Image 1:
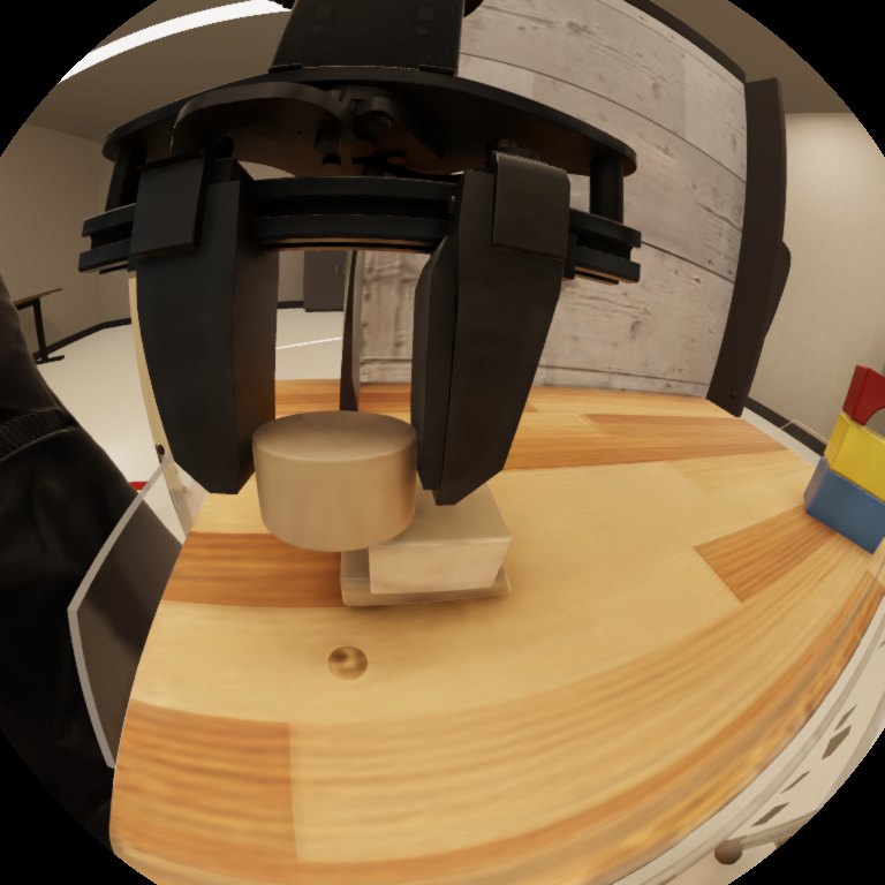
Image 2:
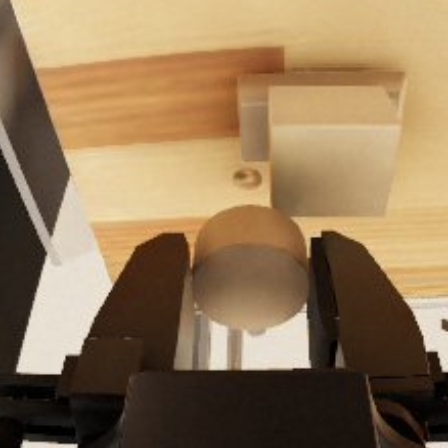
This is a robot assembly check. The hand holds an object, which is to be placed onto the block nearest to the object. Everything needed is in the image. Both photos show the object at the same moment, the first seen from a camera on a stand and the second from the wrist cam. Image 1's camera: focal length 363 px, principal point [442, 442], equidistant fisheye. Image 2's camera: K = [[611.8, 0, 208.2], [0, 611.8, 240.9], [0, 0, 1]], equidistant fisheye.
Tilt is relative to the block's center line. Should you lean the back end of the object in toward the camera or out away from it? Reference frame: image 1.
toward
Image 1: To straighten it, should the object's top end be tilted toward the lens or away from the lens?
Toward the lens, 10.3 degrees.
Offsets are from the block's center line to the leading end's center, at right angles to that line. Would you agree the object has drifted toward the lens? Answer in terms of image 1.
Yes
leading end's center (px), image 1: [337, 509]
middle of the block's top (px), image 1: [432, 497]
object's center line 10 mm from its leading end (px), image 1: [335, 455]
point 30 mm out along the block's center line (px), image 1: [445, 369]
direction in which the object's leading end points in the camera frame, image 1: [-0.07, 0.95, 0.30]
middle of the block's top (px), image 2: [333, 175]
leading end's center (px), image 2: [250, 249]
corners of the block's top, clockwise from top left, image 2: [270, 125], [403, 125], [385, 219], [270, 219]
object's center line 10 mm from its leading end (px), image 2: [250, 277]
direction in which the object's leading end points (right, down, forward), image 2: [0.05, -0.62, 0.78]
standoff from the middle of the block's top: 9.3 mm
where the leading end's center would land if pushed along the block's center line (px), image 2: [250, 221]
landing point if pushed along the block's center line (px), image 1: [341, 546]
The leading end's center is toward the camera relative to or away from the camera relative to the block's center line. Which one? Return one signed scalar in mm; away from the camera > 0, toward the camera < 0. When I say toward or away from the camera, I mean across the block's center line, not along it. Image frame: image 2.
13.8
